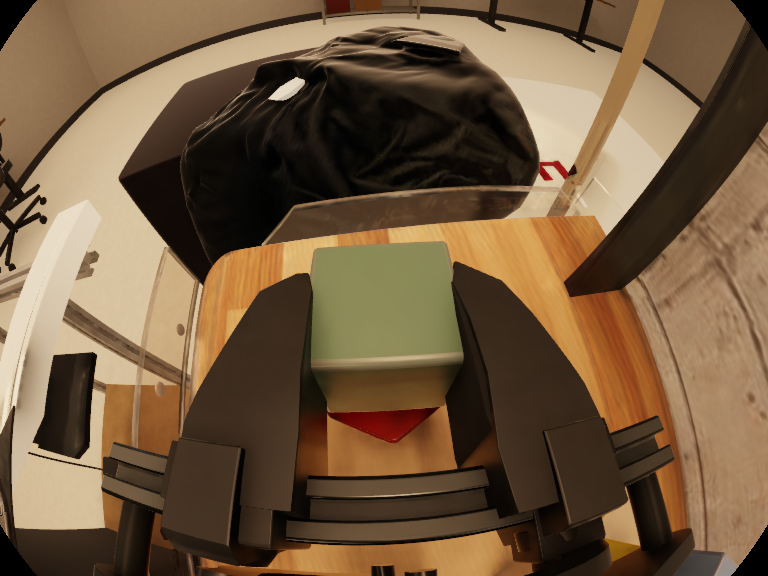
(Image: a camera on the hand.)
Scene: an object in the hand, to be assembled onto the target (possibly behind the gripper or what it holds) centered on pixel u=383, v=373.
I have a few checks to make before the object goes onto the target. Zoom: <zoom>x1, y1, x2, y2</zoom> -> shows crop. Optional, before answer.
<zoom>240, 210, 520, 490</zoom>
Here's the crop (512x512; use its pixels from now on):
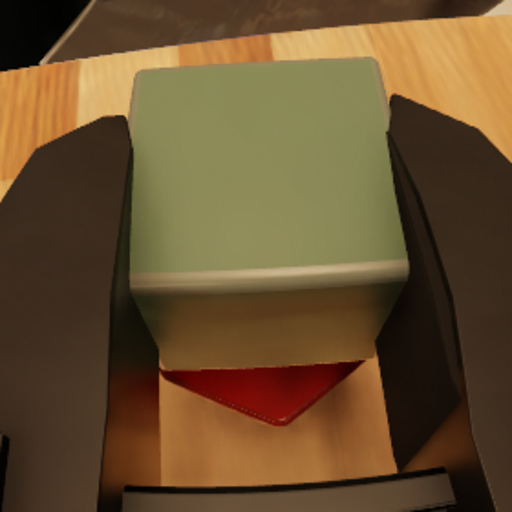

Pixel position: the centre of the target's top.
(262, 298)

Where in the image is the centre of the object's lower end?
(264, 272)

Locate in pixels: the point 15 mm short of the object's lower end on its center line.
(260, 219)

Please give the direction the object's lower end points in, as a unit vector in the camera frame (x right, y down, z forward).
[0.03, 0.62, 0.78]

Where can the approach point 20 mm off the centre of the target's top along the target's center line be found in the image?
(259, 261)

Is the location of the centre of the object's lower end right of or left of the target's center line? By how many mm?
1 mm right

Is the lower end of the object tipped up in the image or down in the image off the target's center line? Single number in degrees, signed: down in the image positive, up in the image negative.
8

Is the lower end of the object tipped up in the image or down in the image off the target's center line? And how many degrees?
8 degrees down
